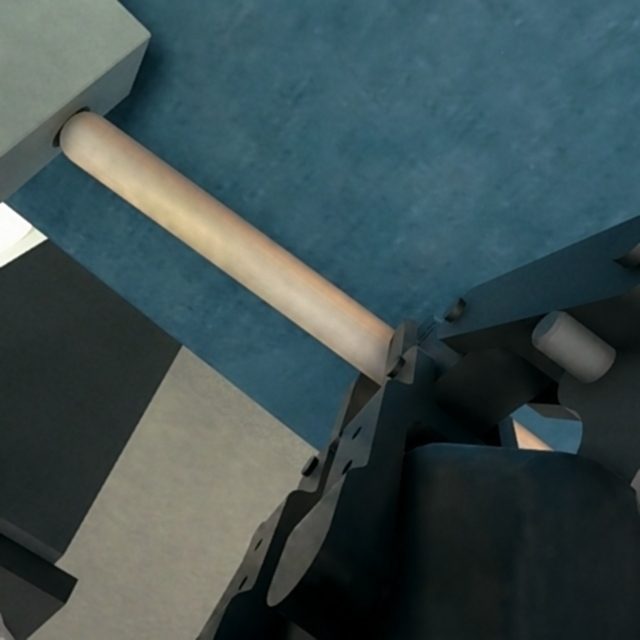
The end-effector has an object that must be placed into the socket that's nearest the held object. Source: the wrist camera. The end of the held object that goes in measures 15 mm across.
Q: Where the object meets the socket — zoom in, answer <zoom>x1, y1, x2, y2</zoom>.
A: <zoom>60, 40, 310, 290</zoom>
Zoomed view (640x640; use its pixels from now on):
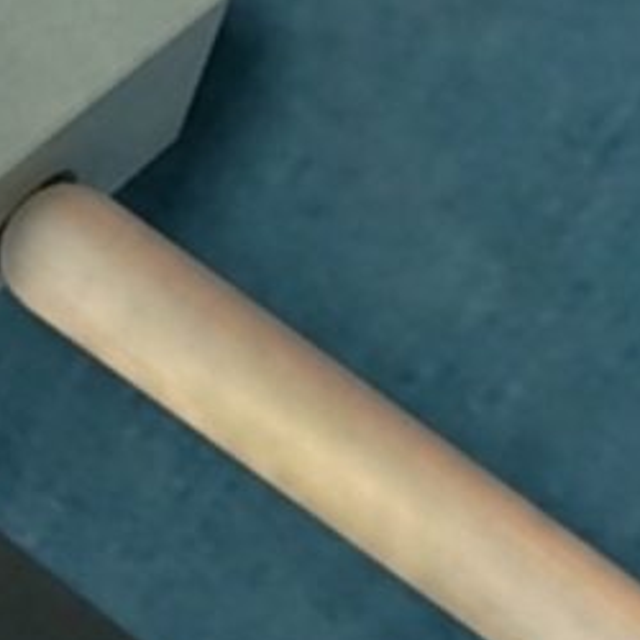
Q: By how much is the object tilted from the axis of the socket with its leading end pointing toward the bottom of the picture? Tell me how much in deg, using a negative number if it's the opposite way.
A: 5
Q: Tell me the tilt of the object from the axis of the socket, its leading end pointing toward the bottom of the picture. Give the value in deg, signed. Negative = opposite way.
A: 5
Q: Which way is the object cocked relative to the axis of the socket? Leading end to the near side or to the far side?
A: far side
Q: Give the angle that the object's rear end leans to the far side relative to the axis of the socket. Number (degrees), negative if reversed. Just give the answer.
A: -14
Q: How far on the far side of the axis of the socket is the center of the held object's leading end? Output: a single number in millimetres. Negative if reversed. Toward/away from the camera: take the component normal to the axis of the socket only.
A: -4.5
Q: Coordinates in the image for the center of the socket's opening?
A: [29, 222]
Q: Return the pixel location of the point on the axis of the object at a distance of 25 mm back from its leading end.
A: [218, 364]
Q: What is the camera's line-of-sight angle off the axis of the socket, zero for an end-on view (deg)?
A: 76
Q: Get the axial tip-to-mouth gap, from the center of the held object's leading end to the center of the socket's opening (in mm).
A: 1.4
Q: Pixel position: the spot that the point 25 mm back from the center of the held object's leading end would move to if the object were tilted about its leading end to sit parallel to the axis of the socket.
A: [216, 387]
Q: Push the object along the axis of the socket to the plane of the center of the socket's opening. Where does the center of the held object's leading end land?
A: [20, 216]
